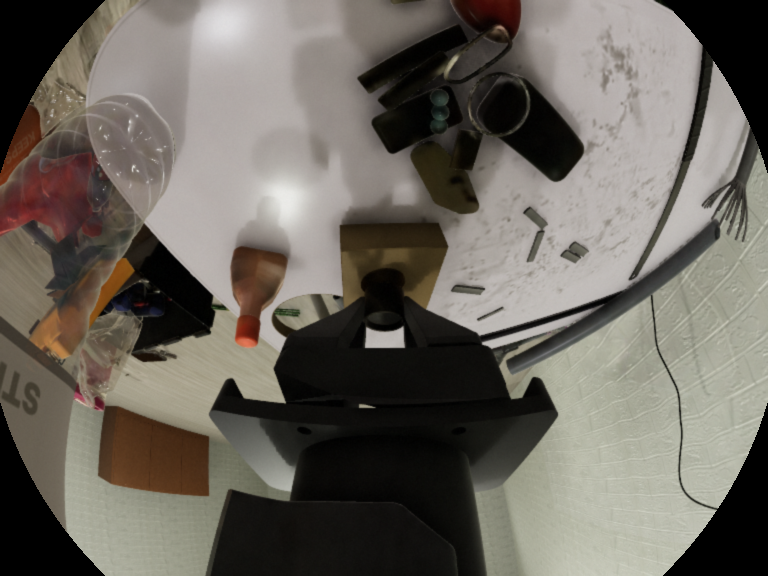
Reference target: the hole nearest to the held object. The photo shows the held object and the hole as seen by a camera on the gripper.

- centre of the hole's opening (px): (383, 283)
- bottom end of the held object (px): (384, 294)
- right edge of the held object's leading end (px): (404, 292)
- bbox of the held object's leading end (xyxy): [364, 281, 404, 305]
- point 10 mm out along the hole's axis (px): (385, 297)
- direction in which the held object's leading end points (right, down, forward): [0.00, -0.81, 0.59]
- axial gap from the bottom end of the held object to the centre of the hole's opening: 2.5 mm
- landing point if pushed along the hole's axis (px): (383, 290)
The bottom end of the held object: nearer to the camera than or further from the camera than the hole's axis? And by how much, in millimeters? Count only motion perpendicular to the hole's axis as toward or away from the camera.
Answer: 7.5 mm further
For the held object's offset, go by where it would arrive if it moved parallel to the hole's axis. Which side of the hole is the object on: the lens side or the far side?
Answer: the far side
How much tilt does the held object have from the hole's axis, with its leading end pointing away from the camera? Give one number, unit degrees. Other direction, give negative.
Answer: 0
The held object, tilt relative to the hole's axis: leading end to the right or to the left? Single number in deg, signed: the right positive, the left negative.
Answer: 8
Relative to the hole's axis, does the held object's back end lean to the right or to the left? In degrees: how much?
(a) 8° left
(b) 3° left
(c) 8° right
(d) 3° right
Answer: a
